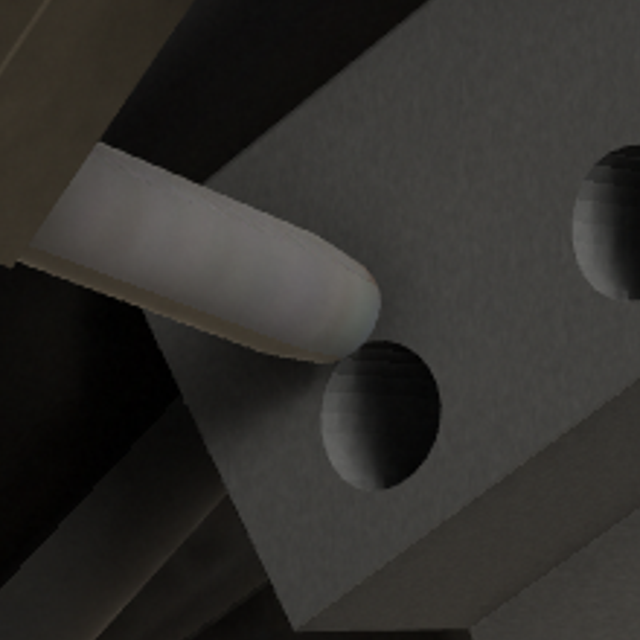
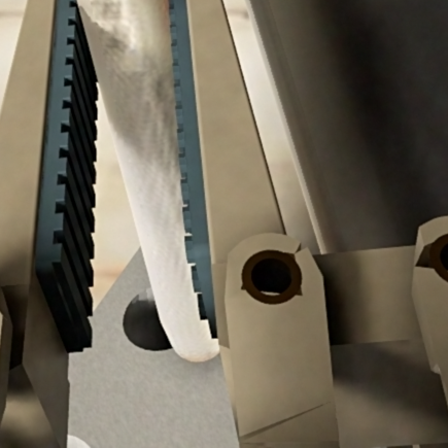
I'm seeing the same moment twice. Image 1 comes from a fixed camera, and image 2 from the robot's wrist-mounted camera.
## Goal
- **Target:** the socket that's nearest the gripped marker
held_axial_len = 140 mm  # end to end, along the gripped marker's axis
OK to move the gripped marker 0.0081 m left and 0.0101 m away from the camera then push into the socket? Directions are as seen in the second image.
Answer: Not yet. Swing the gripped marker's rear end 2° right and 9° away from the camera, pivoting on its leading end. Then make that move, and guide it straight in.
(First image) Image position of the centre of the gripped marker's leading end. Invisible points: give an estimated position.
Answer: [338, 313]
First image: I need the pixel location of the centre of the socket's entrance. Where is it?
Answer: [380, 417]
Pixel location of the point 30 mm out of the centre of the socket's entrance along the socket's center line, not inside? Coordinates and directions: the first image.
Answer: [228, 408]
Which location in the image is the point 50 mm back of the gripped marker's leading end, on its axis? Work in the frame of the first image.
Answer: [113, 228]
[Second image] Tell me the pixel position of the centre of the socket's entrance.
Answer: [159, 317]
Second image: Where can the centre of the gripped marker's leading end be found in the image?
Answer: [198, 335]
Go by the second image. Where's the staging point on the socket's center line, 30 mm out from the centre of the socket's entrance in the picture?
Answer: [141, 219]
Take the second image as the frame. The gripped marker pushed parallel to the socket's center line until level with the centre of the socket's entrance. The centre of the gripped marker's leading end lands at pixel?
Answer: [200, 347]
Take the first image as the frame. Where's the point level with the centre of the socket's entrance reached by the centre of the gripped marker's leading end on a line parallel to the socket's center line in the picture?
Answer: [357, 315]
